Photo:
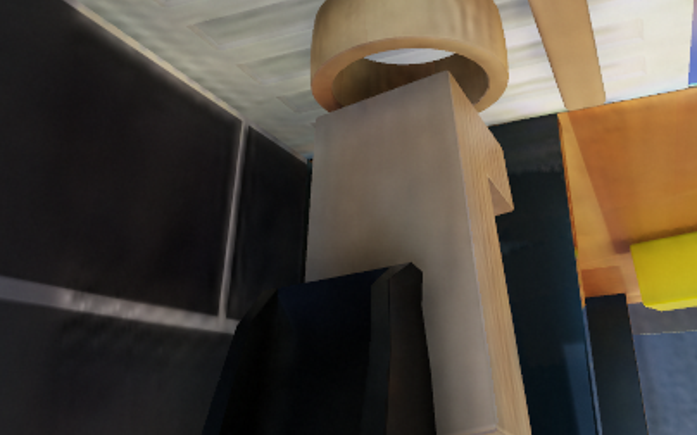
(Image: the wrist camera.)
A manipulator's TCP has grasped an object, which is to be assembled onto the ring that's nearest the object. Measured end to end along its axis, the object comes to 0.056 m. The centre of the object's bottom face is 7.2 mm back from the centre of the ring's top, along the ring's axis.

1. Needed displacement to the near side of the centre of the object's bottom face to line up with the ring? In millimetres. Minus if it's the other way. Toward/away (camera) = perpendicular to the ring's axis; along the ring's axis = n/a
5.7
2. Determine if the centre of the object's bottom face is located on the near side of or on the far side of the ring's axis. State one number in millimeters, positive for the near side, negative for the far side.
-5.7
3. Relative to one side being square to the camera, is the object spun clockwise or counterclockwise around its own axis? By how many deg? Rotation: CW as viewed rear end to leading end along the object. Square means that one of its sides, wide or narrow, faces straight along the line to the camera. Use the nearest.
counterclockwise, 23°
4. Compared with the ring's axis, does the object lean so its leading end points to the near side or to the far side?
far side
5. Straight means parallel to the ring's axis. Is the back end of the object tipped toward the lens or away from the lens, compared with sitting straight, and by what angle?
Toward the lens, 12°
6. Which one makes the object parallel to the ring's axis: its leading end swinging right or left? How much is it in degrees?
right, 1°
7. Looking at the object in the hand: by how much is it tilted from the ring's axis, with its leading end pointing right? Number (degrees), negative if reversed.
-1
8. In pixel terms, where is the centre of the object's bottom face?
(413, 132)
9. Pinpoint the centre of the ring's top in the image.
(410, 88)
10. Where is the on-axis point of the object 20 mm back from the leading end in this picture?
(420, 224)
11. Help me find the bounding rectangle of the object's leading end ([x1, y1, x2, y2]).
[314, 67, 502, 185]
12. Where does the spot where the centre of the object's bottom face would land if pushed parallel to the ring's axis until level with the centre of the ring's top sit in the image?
(412, 100)
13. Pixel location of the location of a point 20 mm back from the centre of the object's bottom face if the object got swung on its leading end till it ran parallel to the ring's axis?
(418, 233)
